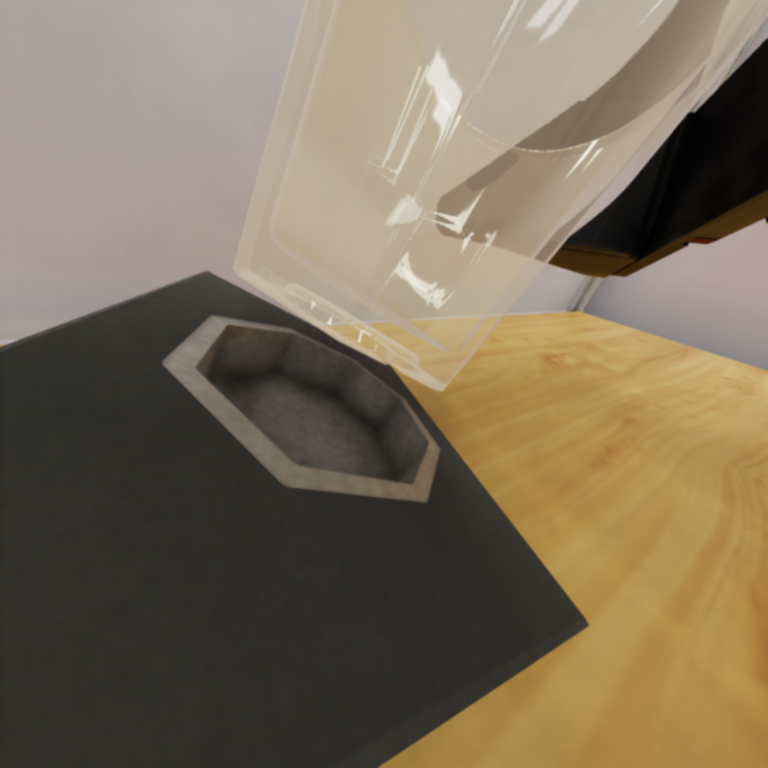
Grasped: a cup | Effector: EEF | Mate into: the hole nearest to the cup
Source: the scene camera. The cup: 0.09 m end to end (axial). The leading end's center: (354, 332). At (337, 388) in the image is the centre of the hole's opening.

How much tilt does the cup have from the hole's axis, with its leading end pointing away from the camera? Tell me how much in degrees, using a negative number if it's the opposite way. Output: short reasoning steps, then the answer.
Leading end at (354, 332)
50 mm back along its center line: (447, 163)
If it were straight, that would be at (459, 157)
The difference has a component of 12.2 px further from the camera
At about 2.55 px/mm, that's 12.2 / 2.55 = 4.8 mm
Its back end leans asin(4.8 / 50) = 6° that way, so its leading end points nearer to the camera
=> -6
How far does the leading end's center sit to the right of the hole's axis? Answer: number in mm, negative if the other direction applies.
-4.5
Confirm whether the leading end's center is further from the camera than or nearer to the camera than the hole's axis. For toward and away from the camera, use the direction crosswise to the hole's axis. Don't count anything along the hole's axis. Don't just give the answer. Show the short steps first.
Leading end at (354, 332), hole at (337, 388)
Gap along the axis ≈ 17.6 mm
Pushed straight in, it lands at (326, 379)
Its miss has a component of 3.0 px further from the camera
Scale that way ≈ 1.23 px/mm
Offset = 3.0 / 1.23 = 2.4 mm
=> further
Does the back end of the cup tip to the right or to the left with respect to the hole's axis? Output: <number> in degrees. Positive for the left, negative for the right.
2
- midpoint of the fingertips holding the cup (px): (441, 75)
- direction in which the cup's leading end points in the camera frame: [-0.51, 0.84, 0.20]
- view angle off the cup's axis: 86°
